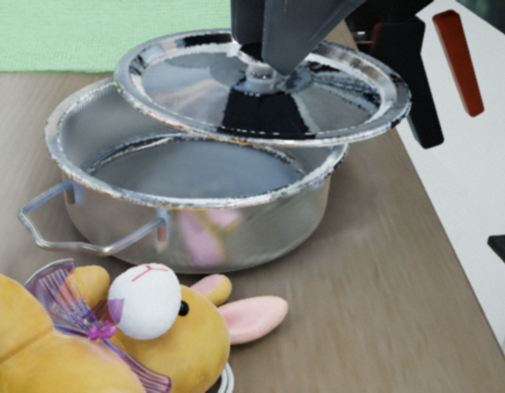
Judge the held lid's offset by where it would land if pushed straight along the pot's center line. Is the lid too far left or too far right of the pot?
right
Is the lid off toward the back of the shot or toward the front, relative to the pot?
Toward the back
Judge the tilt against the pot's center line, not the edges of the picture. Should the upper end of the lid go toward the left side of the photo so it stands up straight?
Yes
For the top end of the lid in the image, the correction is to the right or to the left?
left
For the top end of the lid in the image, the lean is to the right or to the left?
right
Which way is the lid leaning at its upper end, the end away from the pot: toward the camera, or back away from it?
Back away from it
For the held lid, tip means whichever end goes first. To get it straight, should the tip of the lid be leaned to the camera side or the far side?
Lean it 2° to the far side.
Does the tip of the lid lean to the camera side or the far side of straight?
It leans to the camera side, by 2°.
